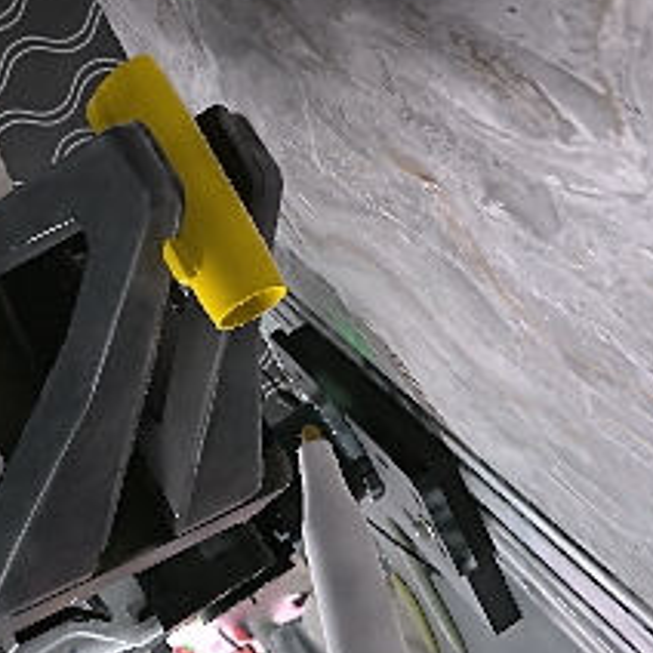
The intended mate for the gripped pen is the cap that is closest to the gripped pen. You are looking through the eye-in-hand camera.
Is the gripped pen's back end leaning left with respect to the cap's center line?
yes

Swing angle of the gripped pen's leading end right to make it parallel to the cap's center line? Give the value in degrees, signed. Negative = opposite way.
-15

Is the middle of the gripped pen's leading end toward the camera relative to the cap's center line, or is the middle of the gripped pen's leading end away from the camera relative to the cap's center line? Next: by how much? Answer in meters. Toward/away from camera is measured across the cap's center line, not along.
toward, 0.0034 m

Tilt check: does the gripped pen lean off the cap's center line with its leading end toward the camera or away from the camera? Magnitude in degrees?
away, 11 degrees

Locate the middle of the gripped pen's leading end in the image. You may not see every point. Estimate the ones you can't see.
[308, 424]

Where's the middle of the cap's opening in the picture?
[252, 307]

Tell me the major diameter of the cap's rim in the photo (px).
71 px

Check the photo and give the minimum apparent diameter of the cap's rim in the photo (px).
19 px

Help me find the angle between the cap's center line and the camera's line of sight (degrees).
75 degrees

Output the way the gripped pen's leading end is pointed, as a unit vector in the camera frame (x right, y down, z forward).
[-0.19, -0.84, 0.50]

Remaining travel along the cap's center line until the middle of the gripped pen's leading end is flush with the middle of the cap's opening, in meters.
0.0176 m

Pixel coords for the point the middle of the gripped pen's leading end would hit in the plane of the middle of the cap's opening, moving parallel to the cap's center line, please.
[241, 306]

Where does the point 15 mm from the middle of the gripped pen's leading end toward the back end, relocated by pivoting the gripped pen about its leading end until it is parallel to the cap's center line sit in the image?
[370, 534]

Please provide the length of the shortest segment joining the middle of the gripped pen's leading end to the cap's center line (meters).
0.0036 m
